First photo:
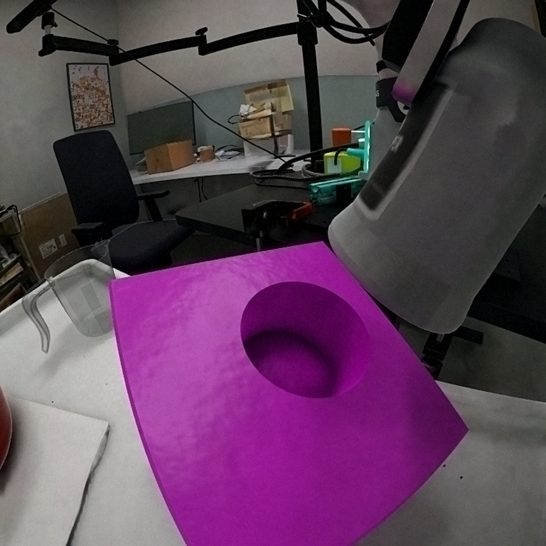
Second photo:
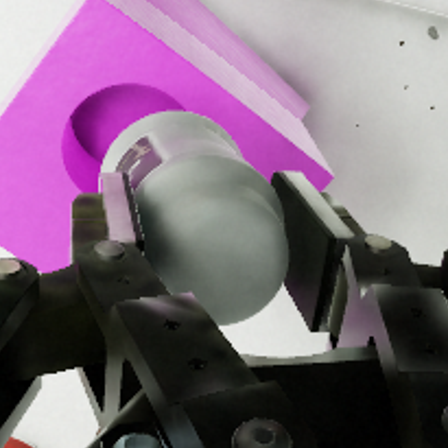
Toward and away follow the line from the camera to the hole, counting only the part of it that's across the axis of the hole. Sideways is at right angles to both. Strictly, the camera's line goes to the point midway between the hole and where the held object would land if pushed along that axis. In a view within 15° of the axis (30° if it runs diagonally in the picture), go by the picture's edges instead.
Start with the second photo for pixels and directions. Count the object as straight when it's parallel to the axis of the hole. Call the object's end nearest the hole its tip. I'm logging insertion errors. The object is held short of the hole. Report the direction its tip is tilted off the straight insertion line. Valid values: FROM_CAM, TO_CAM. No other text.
FROM_CAM
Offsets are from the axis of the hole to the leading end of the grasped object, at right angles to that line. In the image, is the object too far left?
No
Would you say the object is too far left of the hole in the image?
No
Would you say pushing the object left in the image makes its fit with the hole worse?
No
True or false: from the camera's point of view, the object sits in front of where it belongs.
True
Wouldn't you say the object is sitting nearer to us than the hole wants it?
Yes
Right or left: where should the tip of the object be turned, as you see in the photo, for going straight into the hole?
right
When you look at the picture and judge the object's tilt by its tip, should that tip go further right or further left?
The tip should go further right.
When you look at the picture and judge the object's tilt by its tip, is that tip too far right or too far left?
The tip is too far left.
